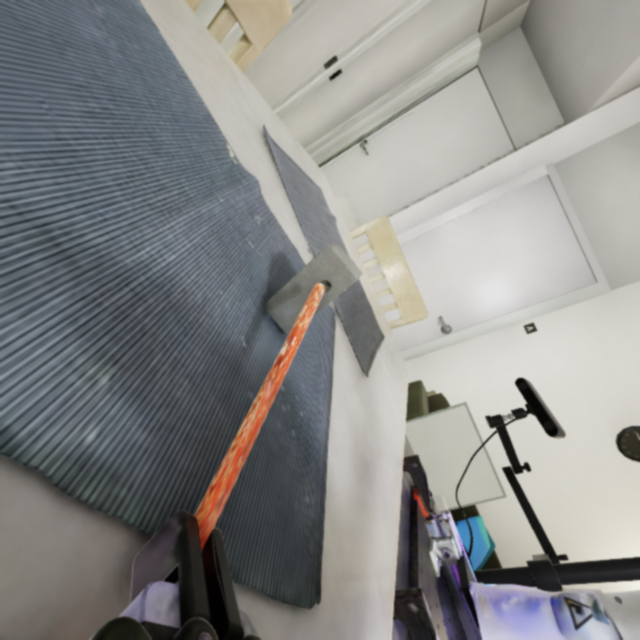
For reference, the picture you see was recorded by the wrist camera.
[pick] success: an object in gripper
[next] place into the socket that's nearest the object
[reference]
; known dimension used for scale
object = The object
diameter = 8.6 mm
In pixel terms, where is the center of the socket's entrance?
(325, 286)

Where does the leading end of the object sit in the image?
(320, 287)

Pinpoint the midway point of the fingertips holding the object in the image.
(184, 539)

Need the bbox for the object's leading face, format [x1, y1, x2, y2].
[314, 282, 325, 292]

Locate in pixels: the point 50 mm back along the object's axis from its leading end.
(297, 333)

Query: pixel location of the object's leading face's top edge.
(319, 282)

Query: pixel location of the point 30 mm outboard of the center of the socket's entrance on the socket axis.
(315, 293)

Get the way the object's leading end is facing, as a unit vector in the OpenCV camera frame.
[0.28, -0.65, 0.70]

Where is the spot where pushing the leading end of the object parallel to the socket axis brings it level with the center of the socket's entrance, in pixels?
(326, 282)

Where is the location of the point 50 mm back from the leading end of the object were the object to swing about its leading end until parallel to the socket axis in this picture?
(299, 302)

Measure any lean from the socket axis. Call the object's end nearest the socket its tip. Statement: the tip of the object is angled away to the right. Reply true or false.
true

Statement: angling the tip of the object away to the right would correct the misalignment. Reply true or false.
false

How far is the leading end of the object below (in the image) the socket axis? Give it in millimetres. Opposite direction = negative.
-3

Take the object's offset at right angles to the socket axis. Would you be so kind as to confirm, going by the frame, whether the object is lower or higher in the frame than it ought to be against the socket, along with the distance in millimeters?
Higher, 3 mm

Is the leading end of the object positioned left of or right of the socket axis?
Right

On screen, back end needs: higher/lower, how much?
Higher, 25°

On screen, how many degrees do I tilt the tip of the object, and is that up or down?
25°, down
